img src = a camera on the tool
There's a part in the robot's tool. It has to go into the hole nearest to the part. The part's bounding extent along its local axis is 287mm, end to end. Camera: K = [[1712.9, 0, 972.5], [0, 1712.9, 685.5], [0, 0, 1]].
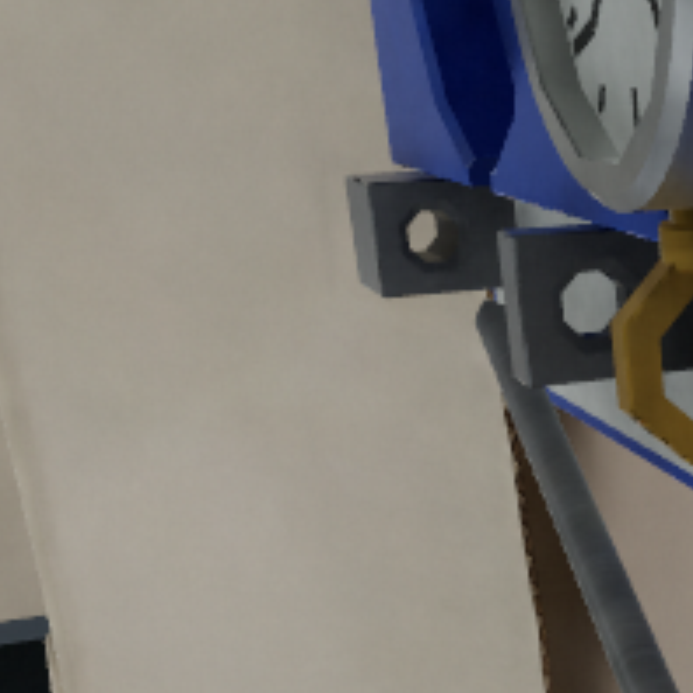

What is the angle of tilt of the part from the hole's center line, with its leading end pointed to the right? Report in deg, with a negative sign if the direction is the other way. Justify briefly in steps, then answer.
Leading end at [488, 305]
50 mm back along its center line: [569, 499]
If it were straight, that would be at [607, 365]
The difference has a component of 42.6 px to the left
At about 9.01 px/mm, that's 42.6 / 9.01 = 4.7 mm
Its back end leans asin(4.7 / 50) = 5° that way, so its leading end points to the right
Answer: 5
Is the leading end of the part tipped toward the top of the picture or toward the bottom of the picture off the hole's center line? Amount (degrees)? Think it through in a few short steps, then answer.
Leading end at [488, 305]
50 mm back along its center line: [569, 499]
If it were straight, that would be at [607, 365]
The difference has a component of 133.7 px toward the bottom of the picture
At about 9.09 px/mm, that's 133.7 / 9.09 = 14.7 mm
Its back end leans asin(14.7 / 50) = 17° that way, so its leading end points toward the top of the picture
Answer: Up, 17°
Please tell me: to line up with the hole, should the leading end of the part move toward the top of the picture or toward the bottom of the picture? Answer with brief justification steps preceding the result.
Leading end at [488, 305], hole at [435, 237]
Gap along the axis ≈ 12.4 mm
Pushed straight in, it lands at [465, 293]
Its miss has a component of 57.8 px toward the bottom of the picture
Scale that way ≈ 7.56 px/mm
Offset = 57.8 / 7.56 = 7.6 mm
Answer: Up
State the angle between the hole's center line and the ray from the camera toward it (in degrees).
14°
